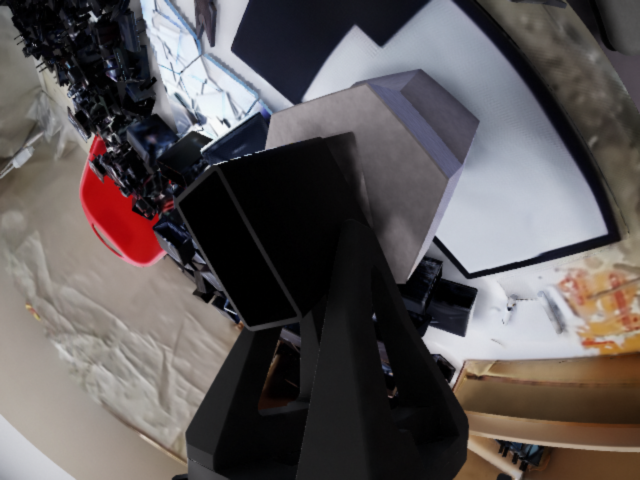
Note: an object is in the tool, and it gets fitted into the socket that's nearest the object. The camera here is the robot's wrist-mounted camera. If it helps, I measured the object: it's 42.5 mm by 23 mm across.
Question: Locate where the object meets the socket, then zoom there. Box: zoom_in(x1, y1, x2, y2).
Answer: zoom_in(160, 70, 380, 290)
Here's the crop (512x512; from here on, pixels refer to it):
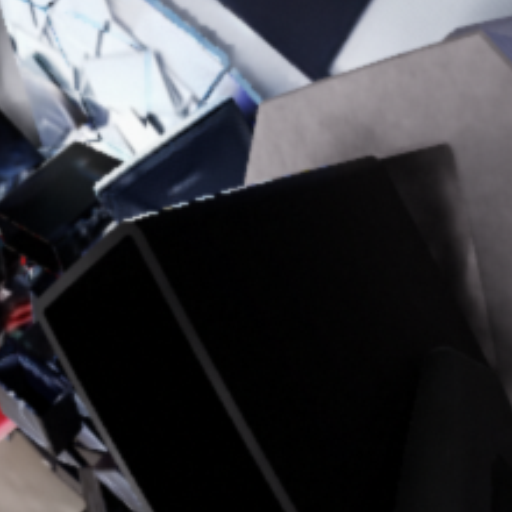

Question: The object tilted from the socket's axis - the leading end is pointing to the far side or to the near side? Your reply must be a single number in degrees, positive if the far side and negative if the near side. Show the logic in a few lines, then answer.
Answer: Leading end at x=386, y=300
50 mm back along its center line: x=174, y=430
If it were straight, that would be at x=159, y=405
The difference has a component of 2.0 px to the near side
At about 5.71 px/mm, that's 2.0 / 5.71 = 0.4 mm
Its rear end leans asin(0.4 / 50) = 0° that way
So: 0

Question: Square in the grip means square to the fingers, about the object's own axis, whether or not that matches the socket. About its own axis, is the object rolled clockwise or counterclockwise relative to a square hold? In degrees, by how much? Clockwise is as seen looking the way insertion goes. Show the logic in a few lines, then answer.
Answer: Across its leading end, its midline runs from x=323, y=183 to x=448, y=416
Square in the fingers, that would run from x=332, y=178 to x=438, y=419
So it's rolled about 5° counterclockwise
So: counterclockwise, 5 deg

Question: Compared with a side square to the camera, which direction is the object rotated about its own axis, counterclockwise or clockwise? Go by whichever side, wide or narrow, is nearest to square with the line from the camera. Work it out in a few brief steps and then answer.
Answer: Across its leading end, its midline runs from x=323, y=183 to x=448, y=416
Square to the camera, that would run from x=318, y=187 to x=454, y=414
So it's rolled about 3° clockwise
So: clockwise

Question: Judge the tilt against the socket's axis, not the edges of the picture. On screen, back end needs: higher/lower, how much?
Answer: Higher, 4°

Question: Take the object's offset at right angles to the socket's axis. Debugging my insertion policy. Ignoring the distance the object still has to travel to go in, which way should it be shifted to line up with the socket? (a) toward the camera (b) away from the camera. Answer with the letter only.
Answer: a

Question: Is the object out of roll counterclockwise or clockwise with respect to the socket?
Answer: counterclockwise

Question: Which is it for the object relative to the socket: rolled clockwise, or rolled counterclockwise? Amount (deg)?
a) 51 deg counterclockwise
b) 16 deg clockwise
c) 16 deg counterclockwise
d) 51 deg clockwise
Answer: c
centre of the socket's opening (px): x=409, y=288
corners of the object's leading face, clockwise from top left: x=274, y=215, x=377, y=148, x=507, y=394, x=394, y=436
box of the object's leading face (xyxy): [274, 148, 507, 436]
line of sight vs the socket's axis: 31 deg
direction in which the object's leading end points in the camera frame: [0.48, -0.38, 0.79]
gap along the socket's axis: 3.0 mm
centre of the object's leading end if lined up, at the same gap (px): x=400, y=292
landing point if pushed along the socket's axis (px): x=395, y=296
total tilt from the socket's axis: 4 deg
